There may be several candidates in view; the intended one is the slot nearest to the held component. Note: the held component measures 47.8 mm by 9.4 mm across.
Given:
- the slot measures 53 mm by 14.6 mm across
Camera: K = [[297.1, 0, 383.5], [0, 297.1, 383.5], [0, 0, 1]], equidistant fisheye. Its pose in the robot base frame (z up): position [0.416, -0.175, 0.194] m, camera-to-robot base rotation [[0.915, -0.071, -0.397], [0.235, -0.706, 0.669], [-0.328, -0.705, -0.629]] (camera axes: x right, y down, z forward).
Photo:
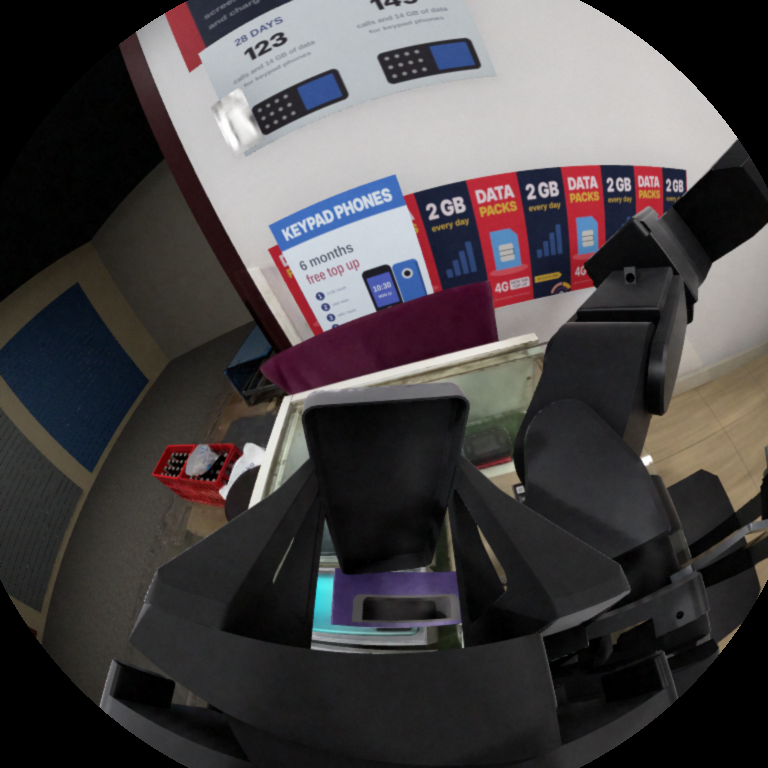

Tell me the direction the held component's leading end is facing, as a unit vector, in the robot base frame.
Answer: [-0.26, -0.25, -0.93]

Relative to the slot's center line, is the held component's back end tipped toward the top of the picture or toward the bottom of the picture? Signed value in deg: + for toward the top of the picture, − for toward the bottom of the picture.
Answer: 13

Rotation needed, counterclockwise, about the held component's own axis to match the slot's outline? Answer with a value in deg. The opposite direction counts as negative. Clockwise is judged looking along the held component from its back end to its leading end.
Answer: -6

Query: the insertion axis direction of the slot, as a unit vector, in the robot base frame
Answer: [-0.48, -0.09, -0.87]

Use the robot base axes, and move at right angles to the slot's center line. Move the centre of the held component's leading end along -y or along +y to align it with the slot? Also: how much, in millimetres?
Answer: -y, 20.5 mm

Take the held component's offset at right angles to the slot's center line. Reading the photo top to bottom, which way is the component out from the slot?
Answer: Toward the top

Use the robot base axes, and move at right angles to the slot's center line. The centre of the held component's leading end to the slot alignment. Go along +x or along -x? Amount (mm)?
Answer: +x, 19.6 mm

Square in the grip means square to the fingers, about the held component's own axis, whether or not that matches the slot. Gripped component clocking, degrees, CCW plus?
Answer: +6°

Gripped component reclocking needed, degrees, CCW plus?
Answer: -6°

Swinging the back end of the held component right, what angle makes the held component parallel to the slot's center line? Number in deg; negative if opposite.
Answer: 10
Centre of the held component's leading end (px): (386, 564)
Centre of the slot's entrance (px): (408, 609)
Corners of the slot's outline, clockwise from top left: (363, 596), (450, 596), (451, 617), (362, 619)
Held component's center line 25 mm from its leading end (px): (386, 544)
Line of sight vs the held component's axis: 24°
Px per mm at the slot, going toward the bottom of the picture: 1.6
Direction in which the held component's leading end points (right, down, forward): [0.00, 0.85, 0.52]

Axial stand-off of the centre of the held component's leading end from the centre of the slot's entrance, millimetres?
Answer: Can't tell exactly when looking along the axis: roughly 8 to 28 mm. A side view would settle it.
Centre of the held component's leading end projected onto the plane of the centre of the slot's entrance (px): (380, 570)
